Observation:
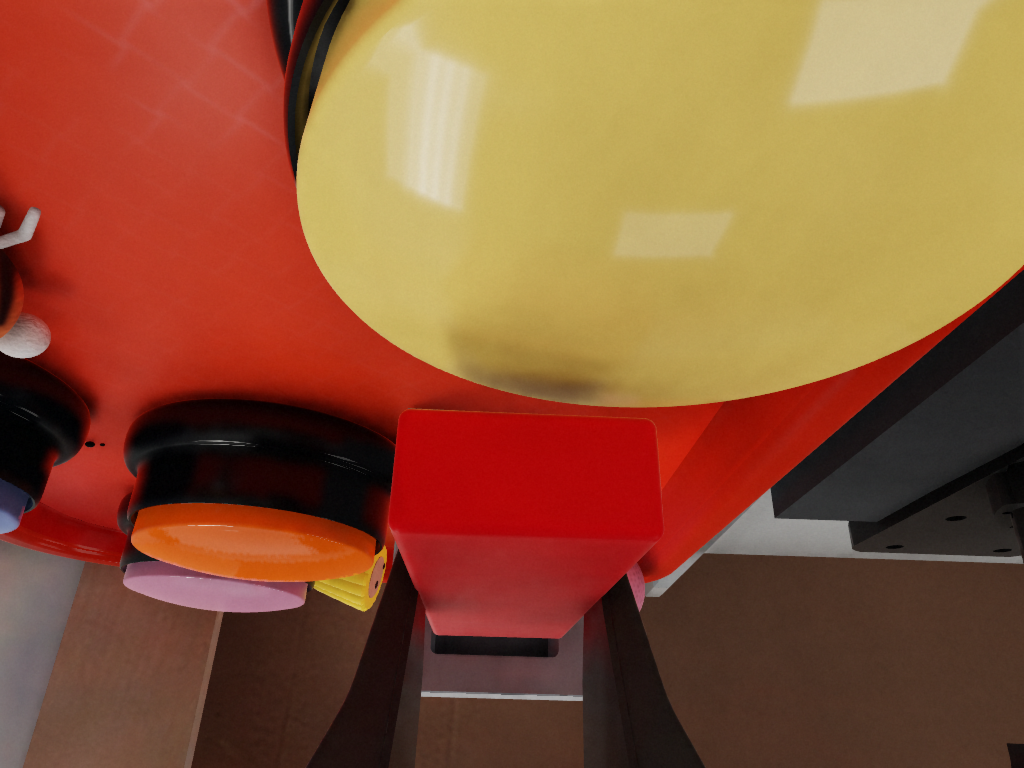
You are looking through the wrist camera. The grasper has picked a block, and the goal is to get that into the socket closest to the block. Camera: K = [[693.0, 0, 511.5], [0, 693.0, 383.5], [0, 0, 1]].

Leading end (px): (499, 604)
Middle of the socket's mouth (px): (495, 620)
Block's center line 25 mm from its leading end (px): (503, 583)
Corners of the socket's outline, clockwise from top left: (434, 585), (558, 589), (558, 657), (430, 653)
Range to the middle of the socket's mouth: 17.6 cm
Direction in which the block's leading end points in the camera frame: [-0.05, 0.44, 0.90]
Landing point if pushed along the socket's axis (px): (496, 614)
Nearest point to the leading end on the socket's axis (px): (498, 611)
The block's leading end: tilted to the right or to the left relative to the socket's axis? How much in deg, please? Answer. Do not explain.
Right, 1°
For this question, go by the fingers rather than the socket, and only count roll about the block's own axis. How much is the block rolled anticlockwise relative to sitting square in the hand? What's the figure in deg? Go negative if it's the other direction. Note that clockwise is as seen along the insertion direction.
0
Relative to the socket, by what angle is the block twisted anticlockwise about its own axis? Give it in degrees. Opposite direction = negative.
0
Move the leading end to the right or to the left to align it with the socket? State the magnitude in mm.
0 mm
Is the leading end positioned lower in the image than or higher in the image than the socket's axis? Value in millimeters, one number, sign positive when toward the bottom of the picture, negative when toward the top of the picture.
-2
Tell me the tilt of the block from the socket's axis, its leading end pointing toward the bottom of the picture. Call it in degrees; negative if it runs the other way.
0
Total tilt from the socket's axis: 1°
